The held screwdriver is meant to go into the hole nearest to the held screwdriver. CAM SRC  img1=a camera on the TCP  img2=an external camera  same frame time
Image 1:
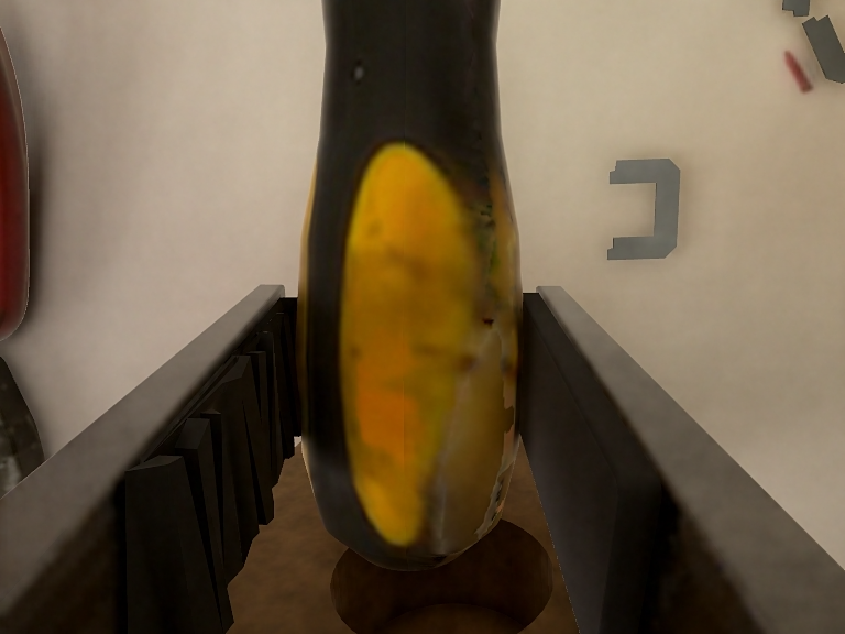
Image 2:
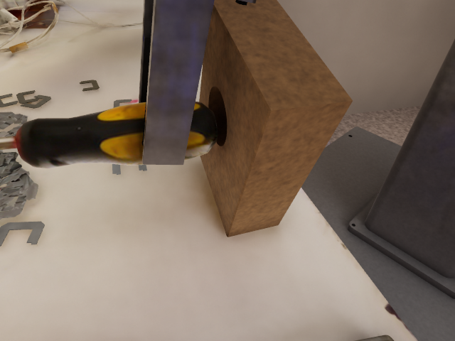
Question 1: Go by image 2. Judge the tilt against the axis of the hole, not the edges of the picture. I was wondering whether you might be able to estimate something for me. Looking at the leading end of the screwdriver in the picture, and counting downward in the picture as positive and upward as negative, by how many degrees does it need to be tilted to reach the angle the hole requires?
-2°

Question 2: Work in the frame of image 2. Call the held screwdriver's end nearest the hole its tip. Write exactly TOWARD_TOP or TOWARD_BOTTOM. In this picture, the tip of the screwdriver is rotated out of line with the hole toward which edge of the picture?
TOWARD_BOTTOM

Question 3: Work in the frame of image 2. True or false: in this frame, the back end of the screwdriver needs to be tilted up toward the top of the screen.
False

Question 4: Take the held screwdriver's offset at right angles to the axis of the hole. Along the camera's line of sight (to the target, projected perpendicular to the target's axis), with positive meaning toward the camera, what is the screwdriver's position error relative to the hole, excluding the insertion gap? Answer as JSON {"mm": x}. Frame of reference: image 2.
{"mm": 2}

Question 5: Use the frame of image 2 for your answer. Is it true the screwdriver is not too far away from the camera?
Yes

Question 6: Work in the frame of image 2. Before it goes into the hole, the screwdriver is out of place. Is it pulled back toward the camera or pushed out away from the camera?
Pulled back

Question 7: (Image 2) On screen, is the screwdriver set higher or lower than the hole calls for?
lower

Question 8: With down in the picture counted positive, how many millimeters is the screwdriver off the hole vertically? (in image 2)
6 mm

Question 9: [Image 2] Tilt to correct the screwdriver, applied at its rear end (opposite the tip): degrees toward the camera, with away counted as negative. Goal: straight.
5°
